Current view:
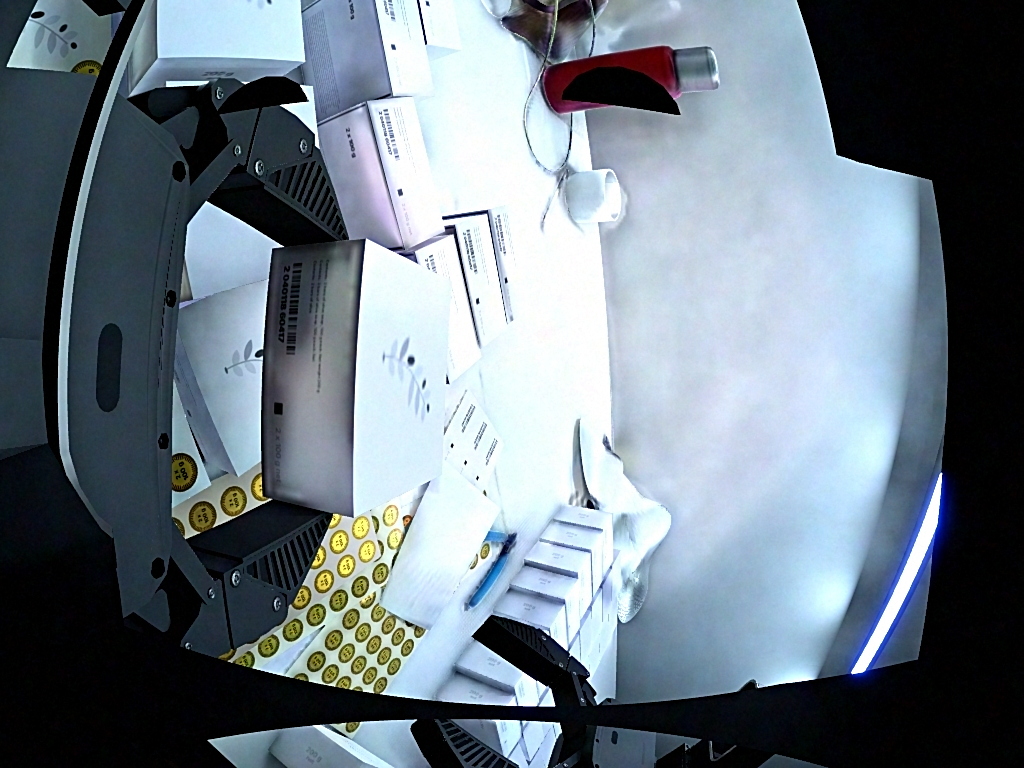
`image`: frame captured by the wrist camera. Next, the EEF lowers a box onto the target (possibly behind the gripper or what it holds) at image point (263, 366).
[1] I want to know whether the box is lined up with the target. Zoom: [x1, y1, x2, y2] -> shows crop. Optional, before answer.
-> [40, 130, 450, 540]
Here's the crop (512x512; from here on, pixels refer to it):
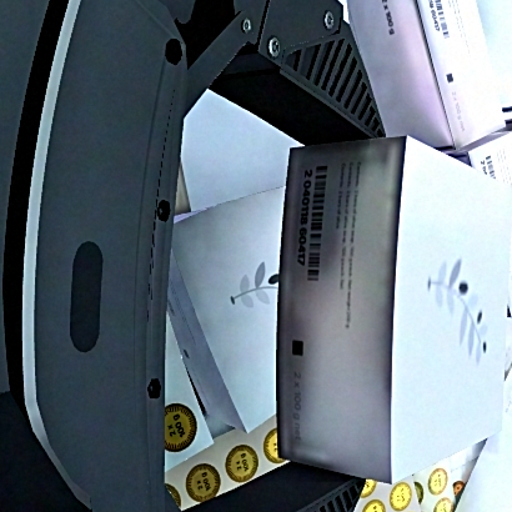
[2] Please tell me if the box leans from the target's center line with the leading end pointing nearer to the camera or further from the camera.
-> nearer
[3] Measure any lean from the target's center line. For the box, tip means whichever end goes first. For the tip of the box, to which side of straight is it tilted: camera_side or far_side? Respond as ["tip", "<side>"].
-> ["tip", "camera_side"]
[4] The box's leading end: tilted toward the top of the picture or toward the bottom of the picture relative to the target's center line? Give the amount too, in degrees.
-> 1° down
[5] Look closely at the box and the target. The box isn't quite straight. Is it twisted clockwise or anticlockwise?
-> clockwise
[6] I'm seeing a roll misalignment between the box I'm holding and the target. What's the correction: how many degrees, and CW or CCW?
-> 26° CCW
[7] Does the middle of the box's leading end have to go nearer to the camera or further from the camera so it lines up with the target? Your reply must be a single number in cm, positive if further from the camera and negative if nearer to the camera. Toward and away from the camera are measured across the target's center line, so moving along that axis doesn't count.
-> 0.72
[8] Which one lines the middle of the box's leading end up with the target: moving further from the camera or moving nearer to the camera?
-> further
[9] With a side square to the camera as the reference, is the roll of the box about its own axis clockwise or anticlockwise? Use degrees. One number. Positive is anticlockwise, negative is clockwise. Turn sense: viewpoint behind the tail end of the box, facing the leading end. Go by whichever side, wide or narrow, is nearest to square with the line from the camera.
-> 2
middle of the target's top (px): (278, 295)
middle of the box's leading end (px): (354, 304)
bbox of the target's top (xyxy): [163, 164, 373, 434]
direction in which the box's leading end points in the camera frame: [-0.97, -0.06, 0.24]
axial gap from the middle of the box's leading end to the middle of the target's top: 7.03 cm
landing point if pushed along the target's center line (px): (265, 295)
